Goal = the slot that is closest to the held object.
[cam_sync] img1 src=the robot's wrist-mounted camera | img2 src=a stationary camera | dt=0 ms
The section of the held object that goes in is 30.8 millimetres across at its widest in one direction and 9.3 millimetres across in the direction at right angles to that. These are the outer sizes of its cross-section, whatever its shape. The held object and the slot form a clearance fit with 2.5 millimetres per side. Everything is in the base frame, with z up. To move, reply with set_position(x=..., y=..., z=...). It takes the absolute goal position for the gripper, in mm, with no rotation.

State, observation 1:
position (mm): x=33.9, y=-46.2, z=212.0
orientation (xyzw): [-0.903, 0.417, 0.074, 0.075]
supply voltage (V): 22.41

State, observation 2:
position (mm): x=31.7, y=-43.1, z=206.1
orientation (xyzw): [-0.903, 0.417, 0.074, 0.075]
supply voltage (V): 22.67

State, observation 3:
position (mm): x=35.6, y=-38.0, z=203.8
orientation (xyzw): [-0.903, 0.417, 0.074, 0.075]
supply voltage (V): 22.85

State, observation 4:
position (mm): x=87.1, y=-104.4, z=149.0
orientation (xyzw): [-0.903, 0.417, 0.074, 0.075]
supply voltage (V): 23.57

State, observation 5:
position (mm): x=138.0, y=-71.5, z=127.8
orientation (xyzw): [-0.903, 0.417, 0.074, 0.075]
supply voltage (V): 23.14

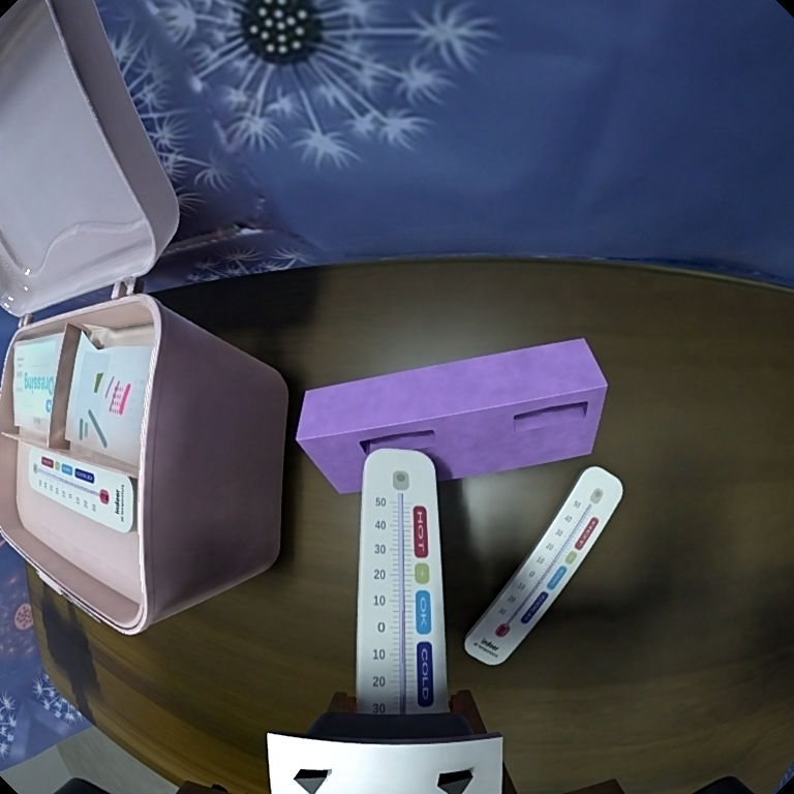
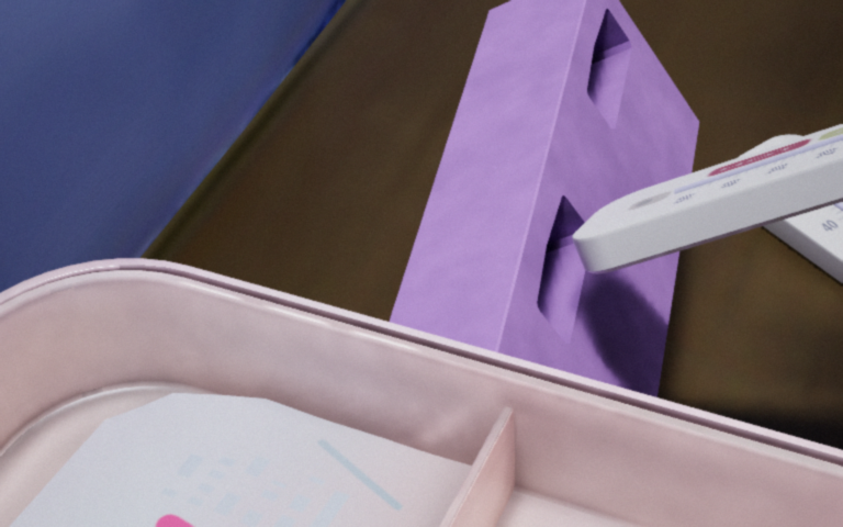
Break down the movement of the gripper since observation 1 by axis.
x=104.1, y=-25.3, z=-84.2
